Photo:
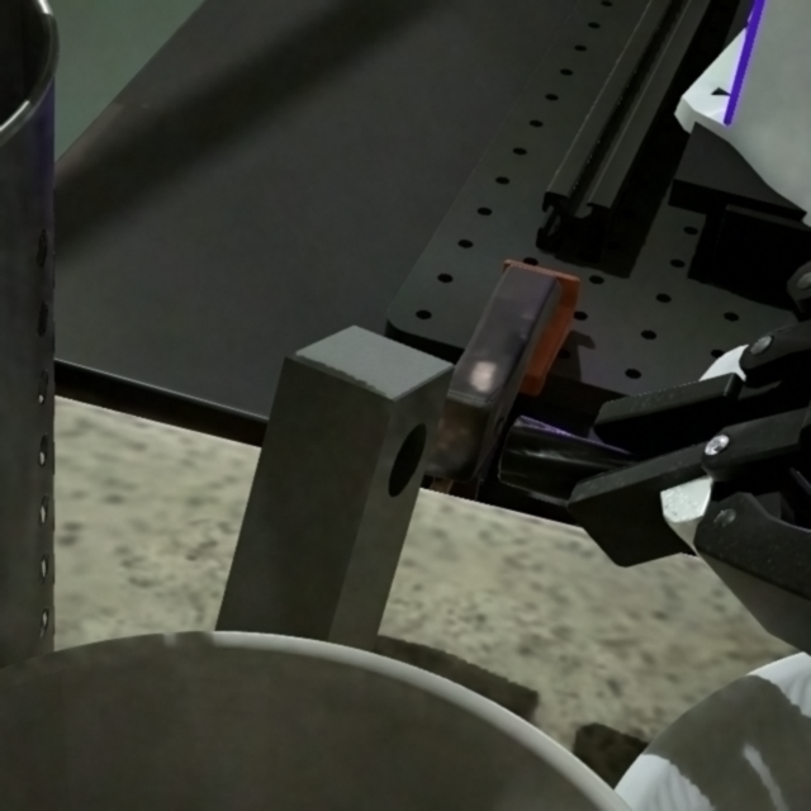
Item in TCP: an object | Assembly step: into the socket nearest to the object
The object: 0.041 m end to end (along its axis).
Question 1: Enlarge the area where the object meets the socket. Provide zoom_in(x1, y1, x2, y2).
zoom_in(360, 240, 640, 520)
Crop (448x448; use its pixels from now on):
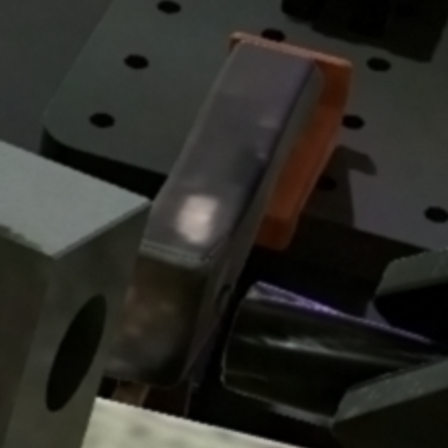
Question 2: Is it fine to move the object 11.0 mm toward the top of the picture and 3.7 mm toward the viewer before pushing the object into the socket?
No. That move goes the wrong way. Tilt the object's rear end 3° toward the bottom of the picture and 4° toward the viewer, pivoting on its leading end. Move the object 11.0 mm toward the bottom of the picture and 3.7 mm toward the viewer. Then push it straight in.
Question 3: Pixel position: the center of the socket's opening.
x=76, y=353
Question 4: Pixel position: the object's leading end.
x=236, y=332
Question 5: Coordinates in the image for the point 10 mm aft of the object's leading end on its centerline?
x=304, y=355
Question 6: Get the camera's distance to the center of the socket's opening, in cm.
41.6 cm
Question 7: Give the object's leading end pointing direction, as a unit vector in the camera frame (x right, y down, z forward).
[-0.92, -0.31, 0.22]
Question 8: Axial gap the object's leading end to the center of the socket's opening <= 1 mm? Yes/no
No
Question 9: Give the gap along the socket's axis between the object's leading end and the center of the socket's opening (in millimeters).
19.2
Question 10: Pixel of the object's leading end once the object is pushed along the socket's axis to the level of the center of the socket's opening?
x=112, y=283
